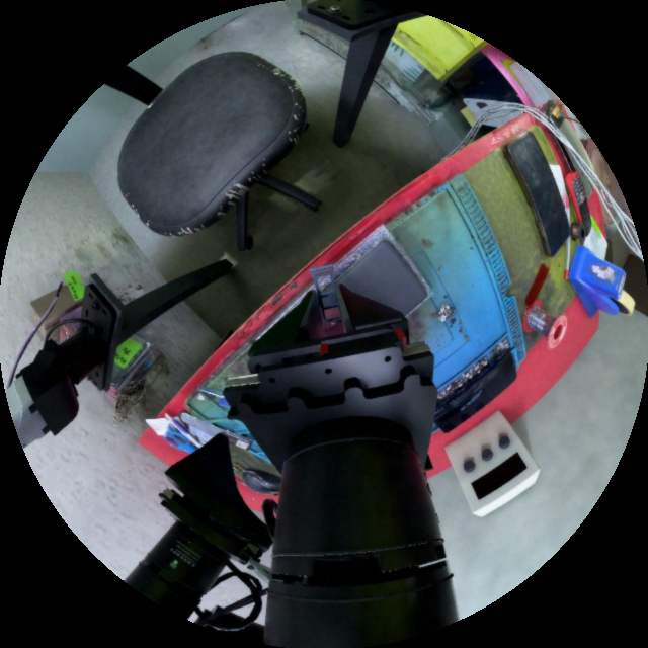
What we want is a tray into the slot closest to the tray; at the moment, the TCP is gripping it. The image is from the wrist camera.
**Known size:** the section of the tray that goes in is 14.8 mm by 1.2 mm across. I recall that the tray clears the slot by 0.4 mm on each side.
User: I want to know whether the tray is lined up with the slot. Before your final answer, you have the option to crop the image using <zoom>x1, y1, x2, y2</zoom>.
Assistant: <zoom>280, 260, 390, 370</zoom>
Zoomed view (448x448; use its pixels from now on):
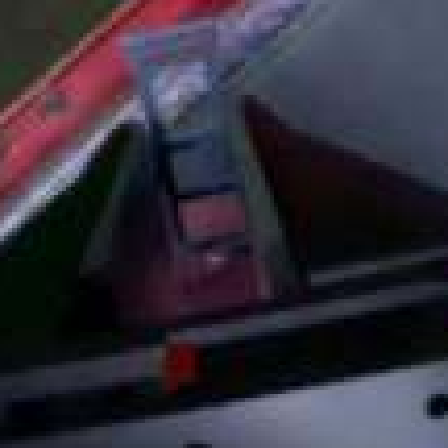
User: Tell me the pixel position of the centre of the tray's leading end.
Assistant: [218, 245]
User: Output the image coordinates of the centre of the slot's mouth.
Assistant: [249, 248]
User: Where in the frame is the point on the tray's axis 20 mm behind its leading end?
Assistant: [195, 147]
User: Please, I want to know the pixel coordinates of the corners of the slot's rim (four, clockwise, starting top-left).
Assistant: [208, 259], [289, 233], [291, 238], [208, 263]
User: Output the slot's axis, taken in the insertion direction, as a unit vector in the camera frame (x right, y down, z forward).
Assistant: [0.32, 0.86, 0.39]
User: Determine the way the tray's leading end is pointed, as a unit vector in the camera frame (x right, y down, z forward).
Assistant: [0.23, 0.87, 0.45]
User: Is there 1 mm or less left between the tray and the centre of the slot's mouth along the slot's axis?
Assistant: yes
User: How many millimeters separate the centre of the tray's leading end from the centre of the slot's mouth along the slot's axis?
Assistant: 0.8 mm
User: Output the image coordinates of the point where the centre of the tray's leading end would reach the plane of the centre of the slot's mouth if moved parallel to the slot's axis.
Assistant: [220, 249]
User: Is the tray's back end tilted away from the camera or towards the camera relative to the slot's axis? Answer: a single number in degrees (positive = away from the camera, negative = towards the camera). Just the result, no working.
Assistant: -3.0
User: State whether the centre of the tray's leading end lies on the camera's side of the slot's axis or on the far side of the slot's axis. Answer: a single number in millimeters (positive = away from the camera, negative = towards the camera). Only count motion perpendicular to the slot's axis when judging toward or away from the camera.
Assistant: 4.2
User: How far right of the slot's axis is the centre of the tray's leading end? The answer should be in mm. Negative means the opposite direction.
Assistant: -5.1
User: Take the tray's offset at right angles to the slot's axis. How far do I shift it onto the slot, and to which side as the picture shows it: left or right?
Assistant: 5.1 mm to the right
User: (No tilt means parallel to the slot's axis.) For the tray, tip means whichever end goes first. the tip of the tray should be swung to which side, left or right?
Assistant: right
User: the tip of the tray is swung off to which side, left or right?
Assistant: left
